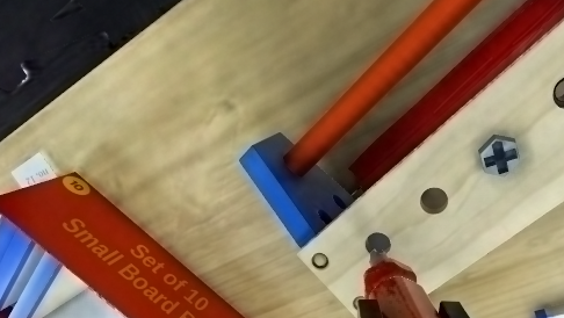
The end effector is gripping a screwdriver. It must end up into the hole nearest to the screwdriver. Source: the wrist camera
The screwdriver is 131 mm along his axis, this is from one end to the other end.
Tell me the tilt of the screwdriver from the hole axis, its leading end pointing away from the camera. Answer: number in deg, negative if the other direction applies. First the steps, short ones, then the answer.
Leading end at (375, 252)
50 mm back along its center line: (387, 281)
If it were straight, that would be at (361, 291)
The difference has a component of 16.6 px nearer to the camera
At about 1.87 px/mm, that's 16.6 / 1.87 = 8.9 mm
Its tail end leans asin(8.9 / 50) = 10° that way, so its leading end points further from the camera
So: 10
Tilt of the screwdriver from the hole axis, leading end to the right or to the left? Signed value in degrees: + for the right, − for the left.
-12
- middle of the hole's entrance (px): (378, 244)
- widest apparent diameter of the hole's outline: 25 px
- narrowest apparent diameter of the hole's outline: 23 px
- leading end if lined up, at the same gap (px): (376, 248)
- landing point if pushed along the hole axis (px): (376, 248)
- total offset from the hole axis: 2.5 mm
